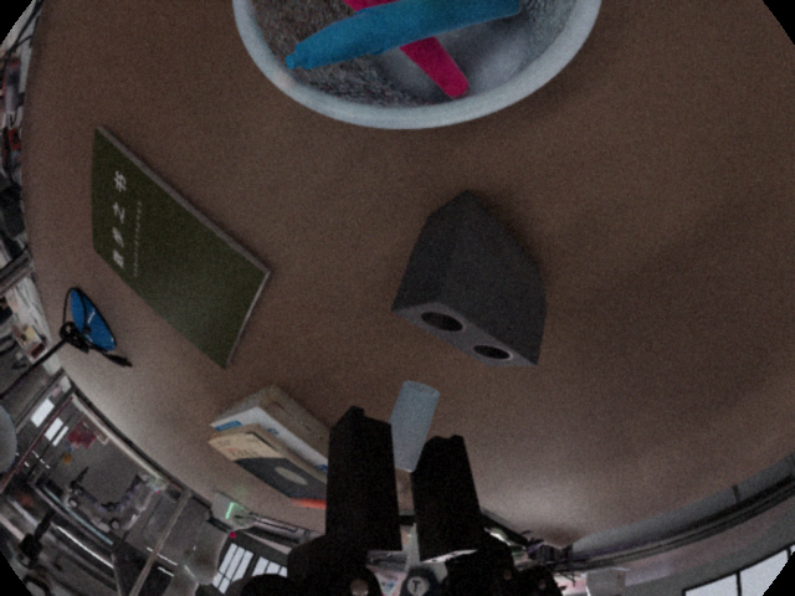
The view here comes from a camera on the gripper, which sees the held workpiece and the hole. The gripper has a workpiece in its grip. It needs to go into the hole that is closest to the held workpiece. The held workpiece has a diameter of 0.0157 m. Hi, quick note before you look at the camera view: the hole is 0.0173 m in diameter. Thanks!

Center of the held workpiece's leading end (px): (421, 388)
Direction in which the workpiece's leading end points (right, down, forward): [0.33, -0.82, 0.46]
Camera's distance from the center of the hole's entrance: 12.9 cm
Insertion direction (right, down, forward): [0.32, -0.87, 0.37]
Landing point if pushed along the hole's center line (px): (440, 328)
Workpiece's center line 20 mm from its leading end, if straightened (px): (405, 436)
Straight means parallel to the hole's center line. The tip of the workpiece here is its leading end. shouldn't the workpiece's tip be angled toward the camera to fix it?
yes
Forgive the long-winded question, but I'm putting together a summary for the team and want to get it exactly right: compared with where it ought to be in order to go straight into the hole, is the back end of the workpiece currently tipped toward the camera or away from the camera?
Toward
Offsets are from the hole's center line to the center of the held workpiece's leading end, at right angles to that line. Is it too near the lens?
No
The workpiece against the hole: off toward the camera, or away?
away
